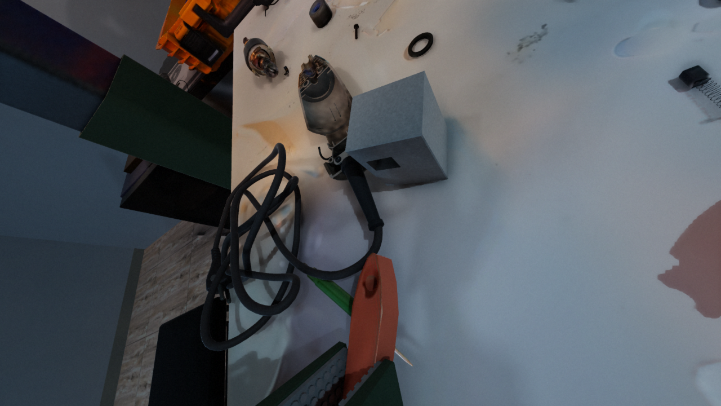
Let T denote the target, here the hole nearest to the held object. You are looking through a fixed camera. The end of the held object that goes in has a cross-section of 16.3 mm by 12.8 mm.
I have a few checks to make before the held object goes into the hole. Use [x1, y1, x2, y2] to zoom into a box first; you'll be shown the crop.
[260, 130, 520, 390]
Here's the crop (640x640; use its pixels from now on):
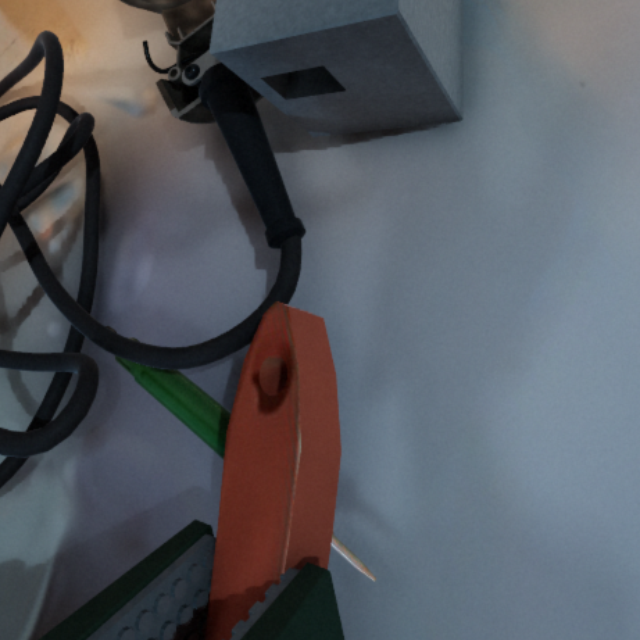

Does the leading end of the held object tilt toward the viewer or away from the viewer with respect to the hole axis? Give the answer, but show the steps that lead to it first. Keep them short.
If it were straight, the held object would be seen about 86° from end-on
It's seen about 82° from end-on
Its back end leans 86 - 82 = 4° toward the viewer, so its leading end points away from the viewer
Answer: Away

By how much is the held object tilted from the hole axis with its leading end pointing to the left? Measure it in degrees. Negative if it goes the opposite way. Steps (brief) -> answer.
Leading end at [298, 307]
50 mm back along its center line: [261, 567]
If it were straight, that would be at [277, 564]
The difference has a component of 16.0 px to the left
At about 5.16 px/mm, that's 16.0 / 5.16 = 3.1 mm
Its back end leans asin(3.1 / 50) = 4° that way, so its leading end points to the right
Answer: -4

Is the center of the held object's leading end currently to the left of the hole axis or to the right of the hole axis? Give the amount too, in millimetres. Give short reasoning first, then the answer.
Leading end at [298, 307], hole at [303, 84]
Gap along the axis ≈ 55.2 mm
Pushed straight in, it lands at [316, 80]
Its miss has a component of 12.8 px to the right
Scale that way ≈ 4.01 px/mm
Offset = 12.8 / 4.01 = 3.2 mm
Answer: Right, 3.2 mm

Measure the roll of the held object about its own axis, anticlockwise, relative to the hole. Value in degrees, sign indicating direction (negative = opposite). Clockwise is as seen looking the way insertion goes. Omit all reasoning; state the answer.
12

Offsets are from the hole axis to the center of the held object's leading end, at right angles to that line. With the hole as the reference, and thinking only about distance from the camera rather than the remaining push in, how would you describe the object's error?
Closer to the camera than the target

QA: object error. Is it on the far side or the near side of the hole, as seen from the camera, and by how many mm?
Near side, 2.3 mm

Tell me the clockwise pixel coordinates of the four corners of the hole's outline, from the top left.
[259, 77], [323, 65], [346, 90], [285, 99]

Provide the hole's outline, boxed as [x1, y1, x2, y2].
[259, 65, 346, 99]

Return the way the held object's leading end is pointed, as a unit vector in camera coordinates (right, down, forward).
[0.17, -0.93, 0.33]
